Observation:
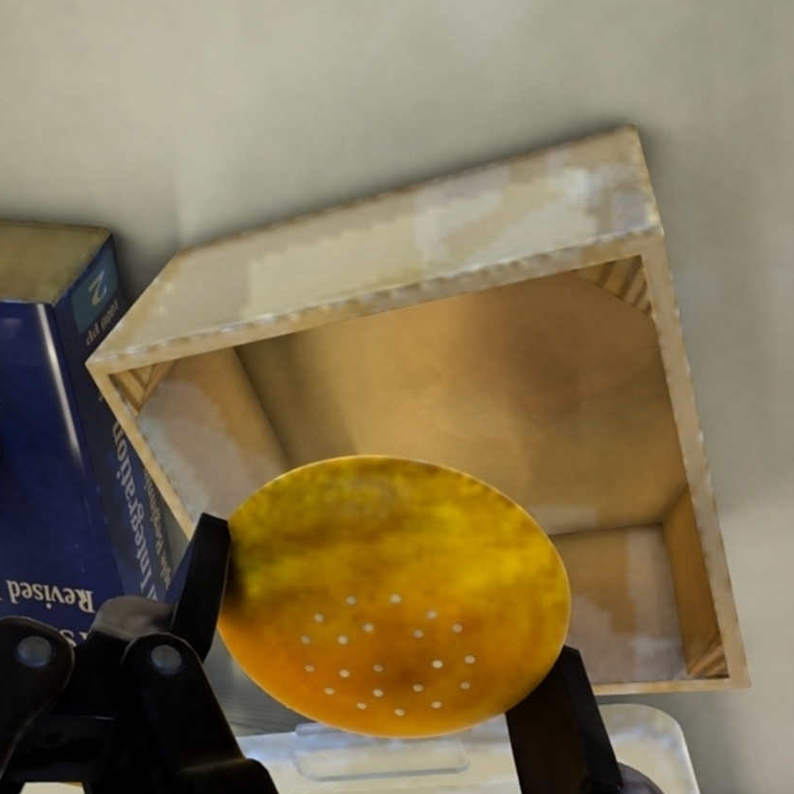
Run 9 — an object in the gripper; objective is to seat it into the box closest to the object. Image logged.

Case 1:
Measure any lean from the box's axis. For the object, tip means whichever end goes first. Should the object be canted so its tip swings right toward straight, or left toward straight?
Right
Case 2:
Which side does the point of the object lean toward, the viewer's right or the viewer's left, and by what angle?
The viewer's left, 4.7°
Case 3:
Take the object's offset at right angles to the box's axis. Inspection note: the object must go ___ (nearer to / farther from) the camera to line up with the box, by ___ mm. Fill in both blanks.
Farther from, 12 mm
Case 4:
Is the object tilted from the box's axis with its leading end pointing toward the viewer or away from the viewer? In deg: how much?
Away, 1.0°
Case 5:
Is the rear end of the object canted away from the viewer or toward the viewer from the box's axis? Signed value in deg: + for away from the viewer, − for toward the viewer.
-1.0
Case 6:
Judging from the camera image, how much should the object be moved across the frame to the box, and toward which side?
7 mm toward the right
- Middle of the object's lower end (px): (386, 585)
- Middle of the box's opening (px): (427, 529)
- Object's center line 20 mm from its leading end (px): (378, 664)
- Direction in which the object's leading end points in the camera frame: [0.14, -0.54, 0.83]
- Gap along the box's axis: 0.031 m
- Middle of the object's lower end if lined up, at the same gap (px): (409, 628)
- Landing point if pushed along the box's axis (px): (407, 489)
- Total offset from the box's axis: 0.013 m
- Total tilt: 4.8°
